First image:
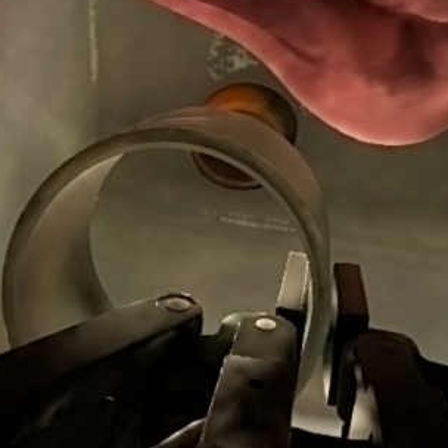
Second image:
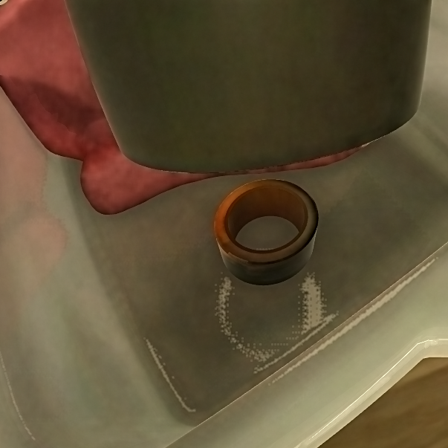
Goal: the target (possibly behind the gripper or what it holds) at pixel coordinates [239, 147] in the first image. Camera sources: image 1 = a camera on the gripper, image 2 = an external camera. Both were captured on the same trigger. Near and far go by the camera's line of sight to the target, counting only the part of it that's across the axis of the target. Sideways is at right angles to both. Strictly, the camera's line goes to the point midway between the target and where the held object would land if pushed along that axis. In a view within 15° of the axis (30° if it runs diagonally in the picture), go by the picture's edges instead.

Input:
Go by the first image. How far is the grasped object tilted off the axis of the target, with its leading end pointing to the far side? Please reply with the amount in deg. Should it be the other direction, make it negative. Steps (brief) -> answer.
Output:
If it were straight, the grasped object would be seen about 37° from end-on
It's seen about 22° from end-on
Its back end leans 37 - 22 = 15° to the near side, so its leading end points to the far side
Final answer: 15

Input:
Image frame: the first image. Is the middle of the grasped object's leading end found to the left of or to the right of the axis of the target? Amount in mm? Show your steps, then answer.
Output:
Leading end at (201, 236), target at (239, 147)
Gap along the axis ≈ 66.9 mm
Pushed straight on, it lands at (238, 147)
Its miss has a component of 0.4 px left
Scale that way ≈ 2.27 px/mm
Offset = 0.4 / 2.27 = 0.2 mm
Final answer: Left, 0.2 mm

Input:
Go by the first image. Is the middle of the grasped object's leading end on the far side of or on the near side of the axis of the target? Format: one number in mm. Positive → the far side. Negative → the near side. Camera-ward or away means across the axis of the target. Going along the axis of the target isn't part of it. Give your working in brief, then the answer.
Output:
The first image: leading end at (201, 236), target at (239, 147)
The second image: leading end at (263, 88), target at (266, 217)
Let g be the gap along the axis, d the offset away from the first image's camera, and s the offset to the right in the first image
s ≈ -0.2 mm
In the first image it looks 31.6 mm out along the axis: 0.47 g + 0.88 d = 31.6
In the second image it looks 37.4 mm out along the axis: 0.56 g - 0.79 d + 0.23 s = 37.4
Solving: g = 67.0 mm, d = 0.1 mm
Final answer: 0.1
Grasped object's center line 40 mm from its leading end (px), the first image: (170, 288)
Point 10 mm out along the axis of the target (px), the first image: (235, 157)
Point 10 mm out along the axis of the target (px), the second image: (266, 204)
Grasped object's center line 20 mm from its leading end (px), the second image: (254, 22)
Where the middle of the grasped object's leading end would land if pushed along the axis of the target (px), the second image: (266, 218)
